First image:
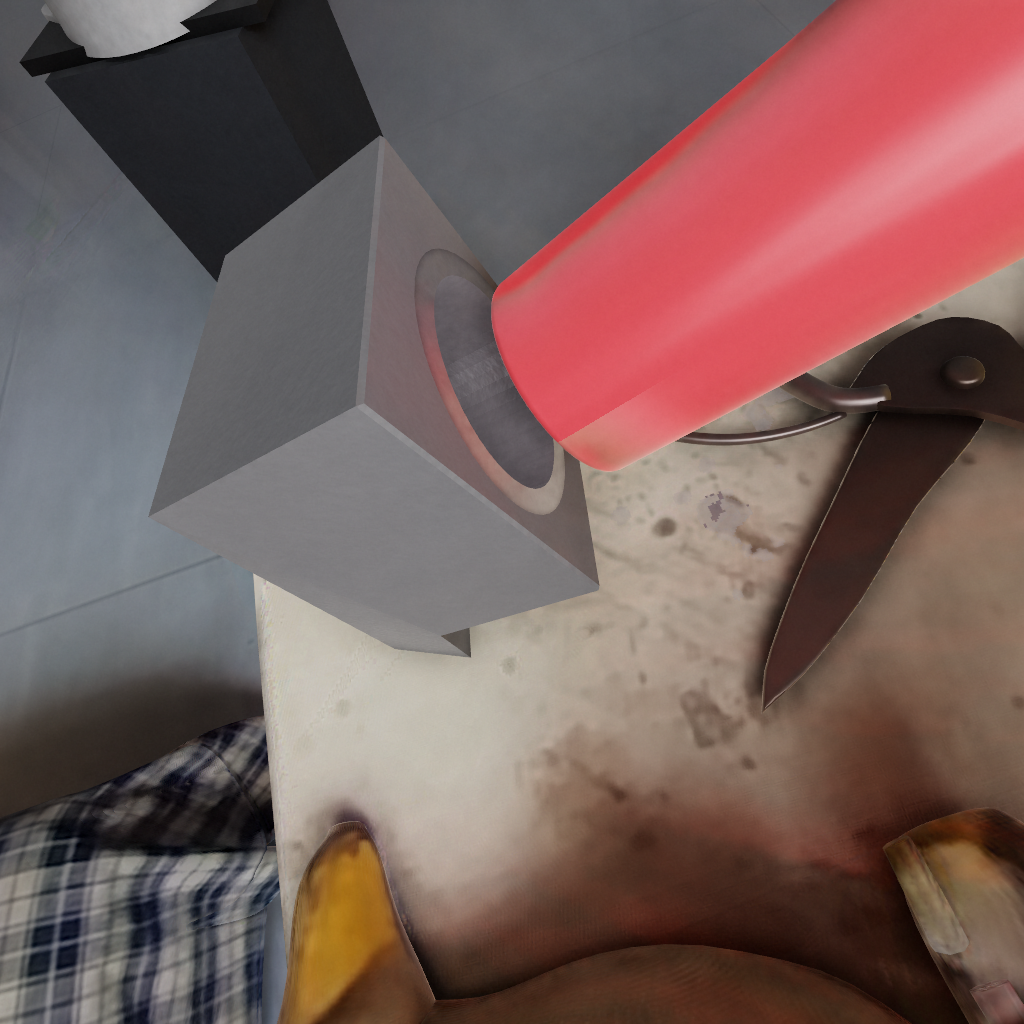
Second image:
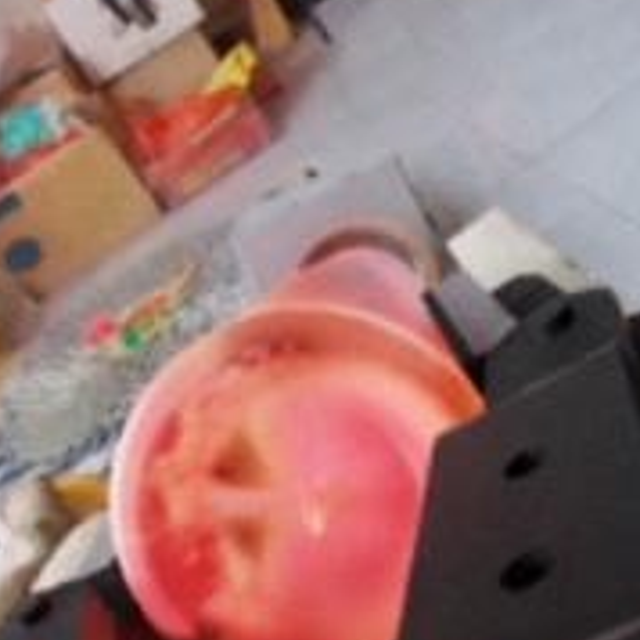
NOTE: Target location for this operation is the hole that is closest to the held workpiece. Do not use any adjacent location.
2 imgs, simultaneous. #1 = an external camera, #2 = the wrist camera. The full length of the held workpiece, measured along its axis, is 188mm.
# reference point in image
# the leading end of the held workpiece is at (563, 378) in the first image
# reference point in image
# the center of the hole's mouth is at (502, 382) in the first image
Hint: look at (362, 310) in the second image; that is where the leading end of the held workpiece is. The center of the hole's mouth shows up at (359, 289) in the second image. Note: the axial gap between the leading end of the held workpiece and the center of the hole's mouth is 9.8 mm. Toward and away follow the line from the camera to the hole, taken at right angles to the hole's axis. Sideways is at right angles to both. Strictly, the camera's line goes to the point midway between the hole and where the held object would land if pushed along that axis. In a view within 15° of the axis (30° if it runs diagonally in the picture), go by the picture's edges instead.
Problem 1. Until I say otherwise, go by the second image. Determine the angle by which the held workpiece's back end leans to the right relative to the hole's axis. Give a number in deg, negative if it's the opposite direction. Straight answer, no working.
-2
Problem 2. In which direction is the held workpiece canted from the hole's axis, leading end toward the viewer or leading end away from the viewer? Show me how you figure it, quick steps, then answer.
Leading end at (362, 310)
50 mm back along its center line: (357, 329)
If it were straight, that would be at (373, 368)
The difference has a component of 39.5 px toward the viewer
At about 3.93 px/mm, that's 39.5 / 3.93 = 10.1 mm
Its back end leans asin(10.1 / 50) = 12° that way, so its leading end points away from the viewer
So: away
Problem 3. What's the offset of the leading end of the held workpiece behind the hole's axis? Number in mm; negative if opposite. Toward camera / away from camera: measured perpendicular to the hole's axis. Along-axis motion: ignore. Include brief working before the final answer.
The second image: leading end at (362, 310), hole at (359, 289)
The first image: leading end at (563, 378), hole at (502, 382)
Let g be the gap along the axis, d the offset away from the second image's camera, and s the offset to the right in the second image
s ≈ -0.3 mm
In the second image it looks 6.4 mm out along the axis: 0.26 g + 0.97 d = 6.4
In the first image it looks 9.7 mm out along the axis: 0.94 g + 0.15 d + 0.31 s = 9.7
Solving: g = 9.8 mm, d = 4.0 mm
So: 4.0
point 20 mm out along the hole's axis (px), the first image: (608, 331)
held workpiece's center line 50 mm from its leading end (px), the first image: (877, 158)
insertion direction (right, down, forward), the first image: [-0.85, 0.32, 0.41]
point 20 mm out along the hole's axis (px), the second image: (363, 307)
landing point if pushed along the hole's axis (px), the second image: (361, 301)
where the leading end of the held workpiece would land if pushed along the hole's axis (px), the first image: (514, 400)
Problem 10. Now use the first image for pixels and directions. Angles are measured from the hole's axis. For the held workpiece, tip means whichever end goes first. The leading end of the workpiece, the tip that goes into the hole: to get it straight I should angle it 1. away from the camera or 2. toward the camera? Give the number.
2
